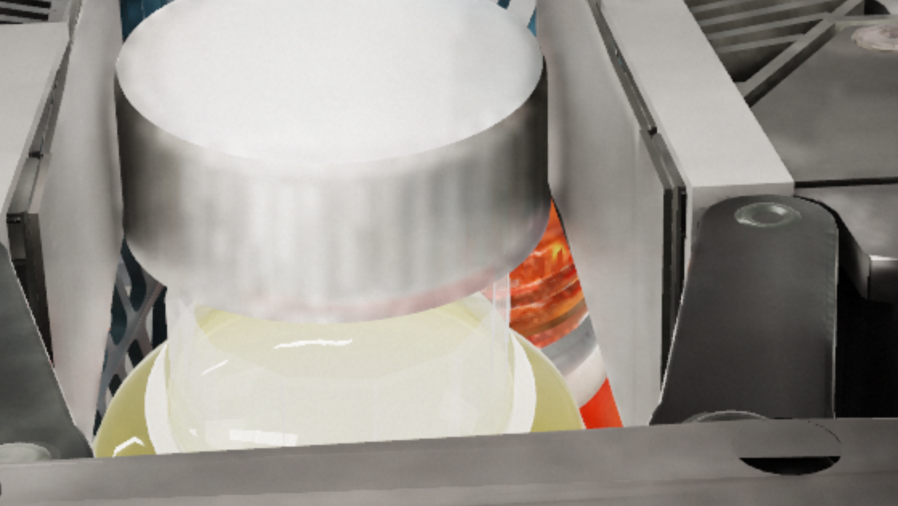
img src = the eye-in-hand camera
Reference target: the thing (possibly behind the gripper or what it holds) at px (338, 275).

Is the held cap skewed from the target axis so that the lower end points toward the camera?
yes
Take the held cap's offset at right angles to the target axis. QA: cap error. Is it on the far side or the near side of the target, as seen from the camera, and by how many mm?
Near side, 4 mm
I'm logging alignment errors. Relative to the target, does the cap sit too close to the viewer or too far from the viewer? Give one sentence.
It sits too close to the viewer.
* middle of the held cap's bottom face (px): (336, 206)
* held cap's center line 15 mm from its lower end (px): (332, 61)
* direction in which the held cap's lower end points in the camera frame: [0.00, 0.89, 0.46]
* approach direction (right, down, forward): [-0.01, 0.83, 0.55]
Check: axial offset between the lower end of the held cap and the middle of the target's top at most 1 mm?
no
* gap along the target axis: 11 mm
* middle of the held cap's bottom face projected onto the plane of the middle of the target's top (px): (338, 299)
